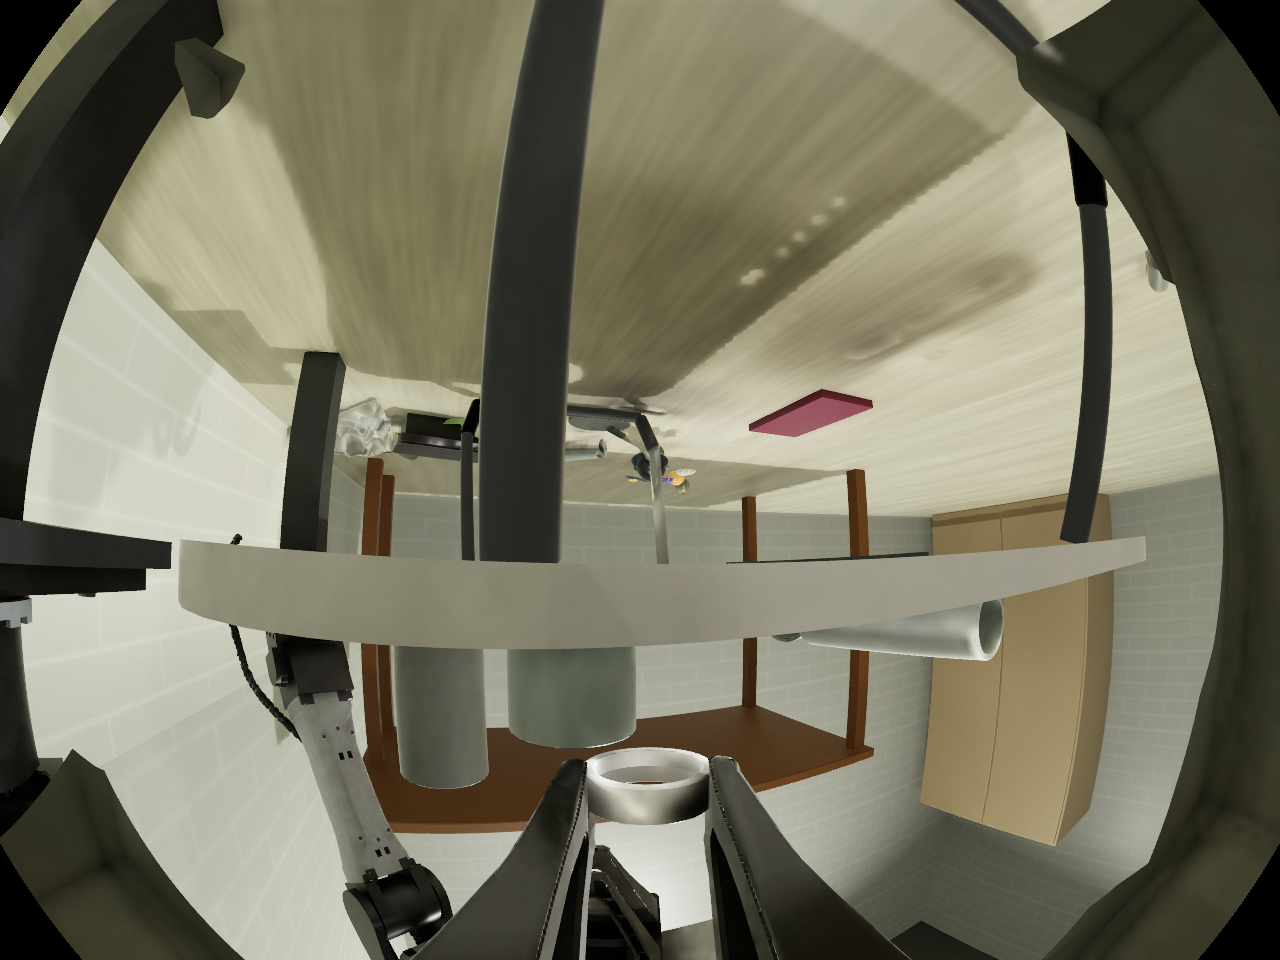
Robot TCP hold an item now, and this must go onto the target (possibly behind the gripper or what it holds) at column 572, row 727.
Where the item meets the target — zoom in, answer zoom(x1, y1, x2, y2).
zoom(350, 420, 890, 960)
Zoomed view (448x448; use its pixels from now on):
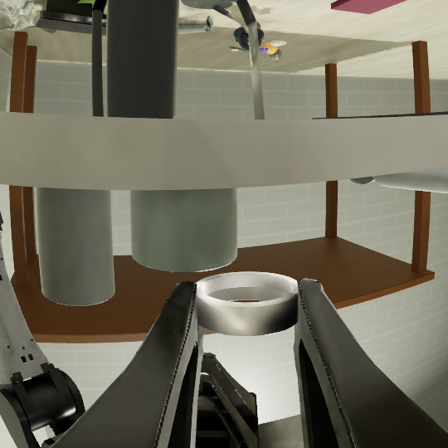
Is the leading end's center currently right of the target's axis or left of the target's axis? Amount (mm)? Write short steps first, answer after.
Leading end at (247, 286), target at (184, 255)
Gap along the axis ≈ 6.8 mm
Pushed straight on, it lands at (247, 261)
Its miss has a component of 62.8 px right
Scale that way ≈ 4.16 px/mm
Offset = 62.8 / 4.16 = 15.1 mm
Final answer: Right, 15.1 mm
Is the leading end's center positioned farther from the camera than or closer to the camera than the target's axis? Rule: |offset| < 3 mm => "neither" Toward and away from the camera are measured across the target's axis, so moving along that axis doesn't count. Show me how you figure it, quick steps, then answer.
Leading end at (247, 286), target at (184, 255)
Gap along the axis ≈ 6.8 mm
Pushed straight on, it lands at (247, 261)
Its miss has a component of 5.6 px closer to the camera
Scale that way ≈ 1.28 px/mm
Offset = 5.6 / 1.28 = 4.4 mm
Final answer: Closer
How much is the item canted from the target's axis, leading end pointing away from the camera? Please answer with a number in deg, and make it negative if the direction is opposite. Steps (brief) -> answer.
Leading end at (247, 286)
10 mm back along its center line: (247, 322)
If it were straight, that would be at (246, 321)
The difference has a component of 1.1 px closer to the camera
At about 1.78 px/mm, that's 1.1 / 1.78 = 0.6 mm
Its back end leans asin(0.6 / 10) = 3° that way, so its leading end points farther from the camera
Final answer: +3
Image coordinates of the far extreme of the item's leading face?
(243, 271)
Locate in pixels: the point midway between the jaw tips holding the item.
(247, 297)
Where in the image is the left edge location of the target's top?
(132, 253)
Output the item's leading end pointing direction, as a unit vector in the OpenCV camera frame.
[-0.01, -0.97, 0.23]
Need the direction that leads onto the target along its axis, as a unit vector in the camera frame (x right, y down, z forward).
[0.00, -0.99, 0.17]
